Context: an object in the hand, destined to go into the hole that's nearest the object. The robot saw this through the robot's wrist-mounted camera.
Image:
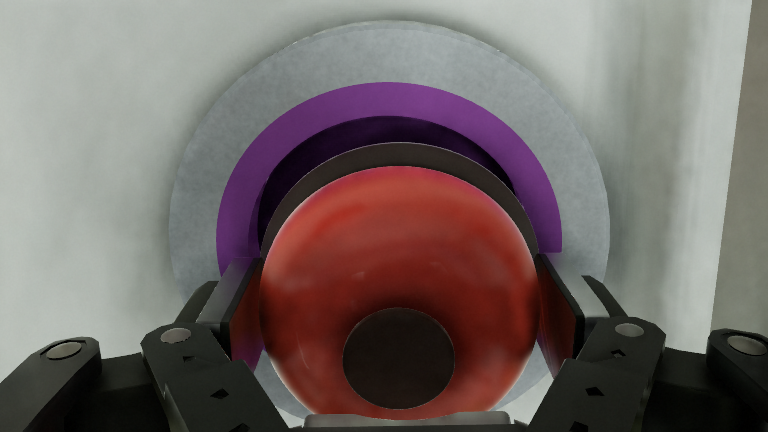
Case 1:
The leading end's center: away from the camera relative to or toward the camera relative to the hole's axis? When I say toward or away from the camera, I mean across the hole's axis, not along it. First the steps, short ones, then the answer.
Leading end at (399, 273), hole at (388, 252)
Gap along the axis ≈ 3.2 mm
Pushed straight in, it lands at (399, 268)
Its miss has a component of 15.8 px away from the camera
Scale that way ≈ 3.52 px/mm
Offset = 15.8 / 3.52 = 4.5 mm
Answer: Away
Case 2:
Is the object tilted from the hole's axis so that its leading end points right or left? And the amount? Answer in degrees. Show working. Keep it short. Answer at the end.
Leading end at (399, 273)
30 mm back along its center line: (402, 328)
If it were straight, that would be at (401, 328)
The difference has a component of 1.1 px right
At about 4.6 px/mm, that's 1.1 / 4.6 = 0.2 mm
Its back end leans asin(0.2 / 30) = 0° that way
Answer: 0°
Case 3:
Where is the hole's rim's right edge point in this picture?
(529, 251)
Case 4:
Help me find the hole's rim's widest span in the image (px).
281 px
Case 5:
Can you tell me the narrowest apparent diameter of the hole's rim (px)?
257 px
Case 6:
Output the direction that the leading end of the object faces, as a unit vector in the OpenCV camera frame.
[0.00, -0.32, 0.95]
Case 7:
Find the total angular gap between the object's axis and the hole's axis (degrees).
0°
